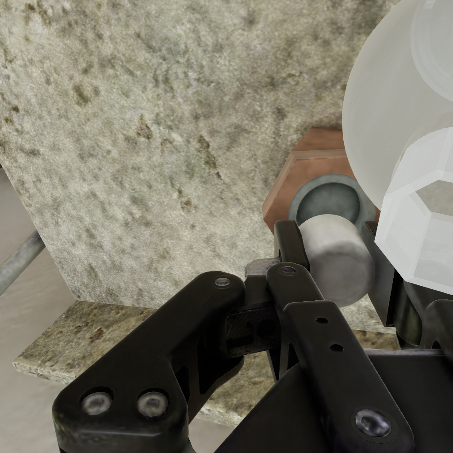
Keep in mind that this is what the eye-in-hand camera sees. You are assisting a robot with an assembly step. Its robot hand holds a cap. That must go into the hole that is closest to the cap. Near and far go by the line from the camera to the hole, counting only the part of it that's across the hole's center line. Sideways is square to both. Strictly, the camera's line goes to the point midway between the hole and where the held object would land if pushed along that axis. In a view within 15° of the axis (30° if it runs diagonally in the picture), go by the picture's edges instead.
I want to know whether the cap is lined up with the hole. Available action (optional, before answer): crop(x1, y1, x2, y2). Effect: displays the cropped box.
crop(220, 140, 420, 340)
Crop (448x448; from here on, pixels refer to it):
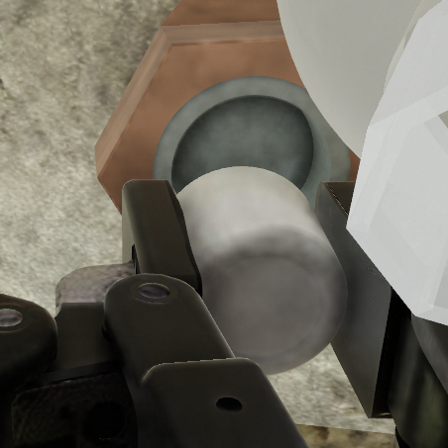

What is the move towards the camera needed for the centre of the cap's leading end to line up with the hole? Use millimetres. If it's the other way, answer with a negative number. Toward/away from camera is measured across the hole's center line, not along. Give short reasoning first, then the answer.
Leading end at (236, 238), hole at (250, 172)
Gap along the axis ≈ 23.4 mm
Pushed straight in, it lands at (217, 198)
Its miss has a component of 7.7 px further from the camera
Scale that way ≈ 5.02 px/mm
Offset = 7.7 / 5.02 = 1.5 mm
Answer: +1.5

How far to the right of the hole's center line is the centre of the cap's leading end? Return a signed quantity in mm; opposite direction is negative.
-7.8

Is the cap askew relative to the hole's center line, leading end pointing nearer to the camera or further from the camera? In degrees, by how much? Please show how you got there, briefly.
If it were straight, the cap would be seen about 21° from end-on
It's seen about 27° from end-on
Its rear end leans 27 - 21 = 6° further from the camera, so its leading end points nearer to the camera
Answer: 6° nearer

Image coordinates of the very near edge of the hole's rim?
(214, 105)

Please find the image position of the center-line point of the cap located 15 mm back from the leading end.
(251, 279)

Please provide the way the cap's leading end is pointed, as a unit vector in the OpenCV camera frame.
[0.04, -0.39, 0.92]

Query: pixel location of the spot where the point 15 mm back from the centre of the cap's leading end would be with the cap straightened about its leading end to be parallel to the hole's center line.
(251, 269)
